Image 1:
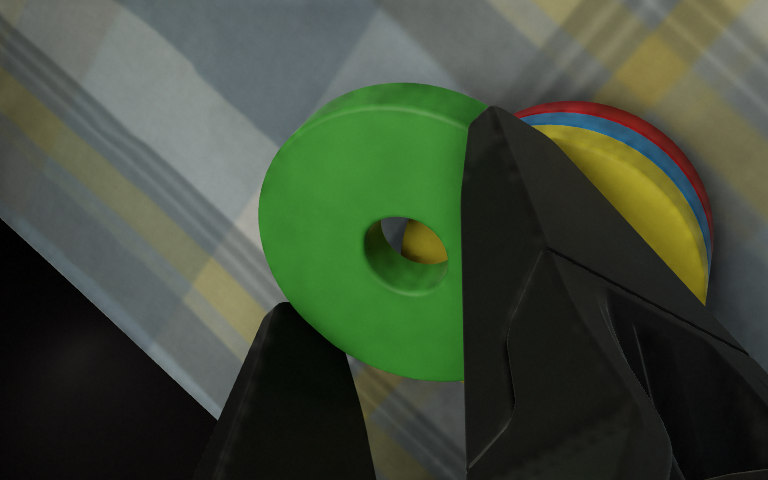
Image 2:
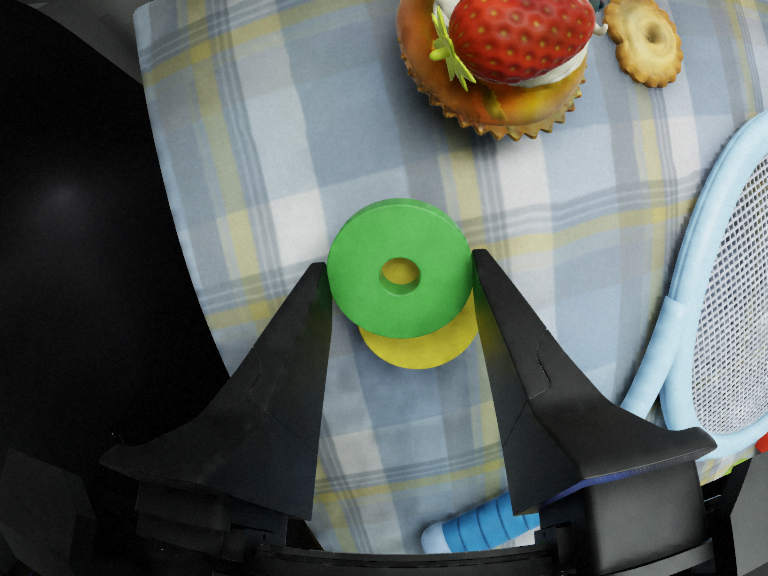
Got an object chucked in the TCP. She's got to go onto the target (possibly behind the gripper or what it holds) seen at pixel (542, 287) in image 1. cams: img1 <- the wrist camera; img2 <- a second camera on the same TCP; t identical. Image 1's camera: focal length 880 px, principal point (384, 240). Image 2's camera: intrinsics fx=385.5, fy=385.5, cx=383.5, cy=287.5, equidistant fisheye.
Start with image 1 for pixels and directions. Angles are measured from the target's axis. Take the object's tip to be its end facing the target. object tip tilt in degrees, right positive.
-2
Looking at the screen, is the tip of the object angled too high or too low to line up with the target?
Too high
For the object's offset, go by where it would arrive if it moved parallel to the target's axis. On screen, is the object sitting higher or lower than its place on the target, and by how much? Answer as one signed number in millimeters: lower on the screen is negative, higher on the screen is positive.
+8.5 mm
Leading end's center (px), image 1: (421, 227)
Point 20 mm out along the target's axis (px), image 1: (506, 351)
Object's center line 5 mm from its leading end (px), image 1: (410, 245)
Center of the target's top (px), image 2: (420, 313)
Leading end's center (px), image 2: (400, 266)
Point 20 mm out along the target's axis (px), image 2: (428, 337)
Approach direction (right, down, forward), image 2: [-0.02, -0.30, 0.95]
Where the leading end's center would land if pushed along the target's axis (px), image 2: (400, 263)
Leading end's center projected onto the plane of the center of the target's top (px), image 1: (432, 216)
